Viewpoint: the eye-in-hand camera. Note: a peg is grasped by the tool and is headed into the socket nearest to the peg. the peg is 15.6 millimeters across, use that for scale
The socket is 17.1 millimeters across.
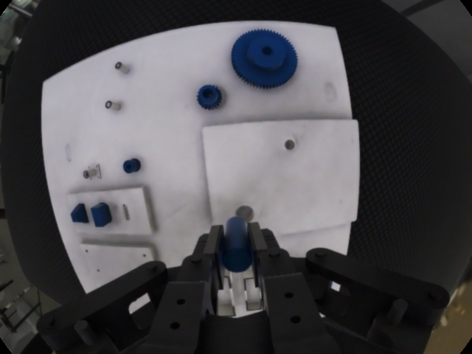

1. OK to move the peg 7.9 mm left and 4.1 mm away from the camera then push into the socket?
Not yet. That move goes the wrong way. Tilt the peg's tail end 2° away from the camera, pivoting on its leading end. Shift the peg 7.9 mm right and 4.1 mm away from the camera. Then guide it straight in.
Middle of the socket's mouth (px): [244, 214]
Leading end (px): [236, 226]
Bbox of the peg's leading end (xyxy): [225, 216, 246, 235]
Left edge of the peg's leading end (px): [225, 227]
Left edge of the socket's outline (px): [235, 215]
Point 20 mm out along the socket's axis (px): [246, 223]
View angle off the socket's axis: 21°
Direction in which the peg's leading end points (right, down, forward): [-0.01, -0.14, 0.99]
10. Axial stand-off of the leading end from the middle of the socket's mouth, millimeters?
Unclear from this far: roughly 16 to 35 mm. A closer look would settle it.
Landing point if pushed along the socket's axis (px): [235, 211]
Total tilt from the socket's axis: 2°
